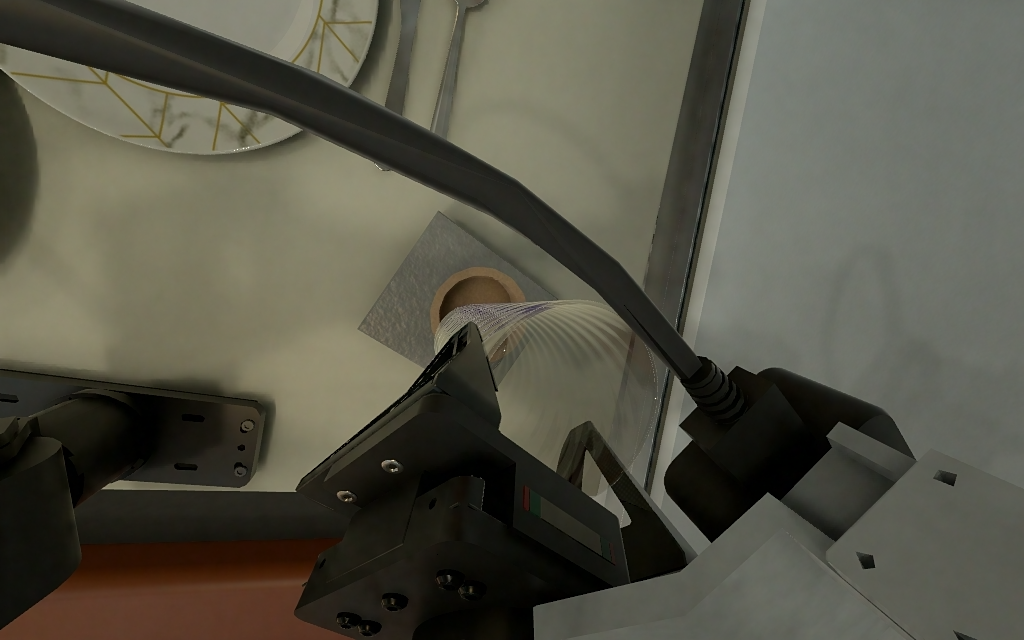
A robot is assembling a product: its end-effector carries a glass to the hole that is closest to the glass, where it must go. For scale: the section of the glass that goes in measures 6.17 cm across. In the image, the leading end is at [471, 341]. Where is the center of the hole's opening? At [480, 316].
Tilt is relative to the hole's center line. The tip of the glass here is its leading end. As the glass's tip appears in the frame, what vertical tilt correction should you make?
Tip tilted up
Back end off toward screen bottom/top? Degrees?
Toward screen top, 2°
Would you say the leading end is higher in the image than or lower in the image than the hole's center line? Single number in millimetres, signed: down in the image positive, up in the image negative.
18.0
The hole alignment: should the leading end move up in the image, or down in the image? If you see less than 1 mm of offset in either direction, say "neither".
Up
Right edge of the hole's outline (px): [520, 315]
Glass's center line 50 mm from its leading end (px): [492, 355]
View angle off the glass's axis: 18°
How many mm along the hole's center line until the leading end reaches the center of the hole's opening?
Can't tell exactly when looking along the axis: roughly 2 to 32 mm. A look from the side would settle it.
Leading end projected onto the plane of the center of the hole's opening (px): [470, 339]
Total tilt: 9°
